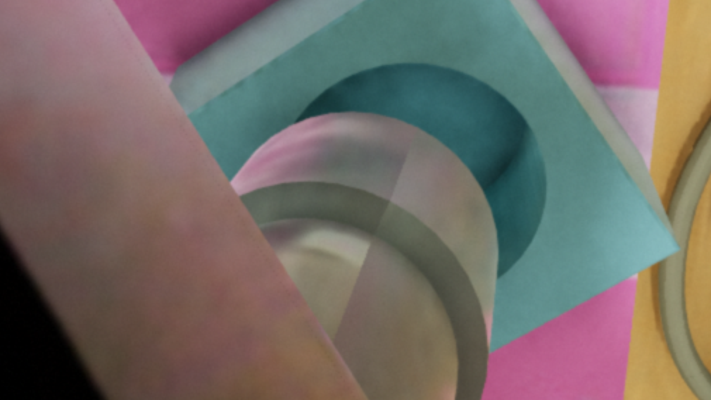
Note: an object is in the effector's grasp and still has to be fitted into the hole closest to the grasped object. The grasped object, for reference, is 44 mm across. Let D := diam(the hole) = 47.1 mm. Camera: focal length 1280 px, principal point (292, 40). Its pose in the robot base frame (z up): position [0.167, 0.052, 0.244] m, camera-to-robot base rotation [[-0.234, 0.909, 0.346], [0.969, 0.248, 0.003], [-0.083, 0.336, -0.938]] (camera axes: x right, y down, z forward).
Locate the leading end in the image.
(356, 247)
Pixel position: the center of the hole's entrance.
(410, 188)
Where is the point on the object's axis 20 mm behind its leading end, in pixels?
(337, 295)
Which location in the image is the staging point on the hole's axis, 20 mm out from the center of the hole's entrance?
(410, 244)
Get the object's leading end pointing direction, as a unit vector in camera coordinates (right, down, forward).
[0.19, -0.19, 0.96]
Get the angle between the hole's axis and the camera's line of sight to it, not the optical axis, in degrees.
26
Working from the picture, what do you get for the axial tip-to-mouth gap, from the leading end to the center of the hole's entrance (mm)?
24.7
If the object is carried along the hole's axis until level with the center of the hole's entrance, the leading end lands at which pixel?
(361, 179)
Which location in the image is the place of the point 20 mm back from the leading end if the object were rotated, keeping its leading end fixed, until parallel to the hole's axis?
(351, 315)
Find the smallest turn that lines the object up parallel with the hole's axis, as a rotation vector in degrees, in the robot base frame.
[-8, 7, 0]
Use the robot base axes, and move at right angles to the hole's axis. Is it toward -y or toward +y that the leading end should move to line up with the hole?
+y
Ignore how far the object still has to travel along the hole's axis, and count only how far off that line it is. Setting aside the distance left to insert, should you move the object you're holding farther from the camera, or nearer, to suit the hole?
Farther
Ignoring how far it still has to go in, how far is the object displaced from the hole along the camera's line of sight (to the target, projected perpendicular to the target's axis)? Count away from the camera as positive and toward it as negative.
-1.5 mm
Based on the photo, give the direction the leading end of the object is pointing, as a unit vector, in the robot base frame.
[0.12, 0.14, -0.98]
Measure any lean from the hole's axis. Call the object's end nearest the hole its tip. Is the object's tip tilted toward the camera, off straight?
No.
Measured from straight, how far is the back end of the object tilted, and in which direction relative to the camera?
8°, toward the camera
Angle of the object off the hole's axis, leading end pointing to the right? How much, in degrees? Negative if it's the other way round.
+6
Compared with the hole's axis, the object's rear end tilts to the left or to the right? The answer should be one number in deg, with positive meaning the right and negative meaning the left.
-6
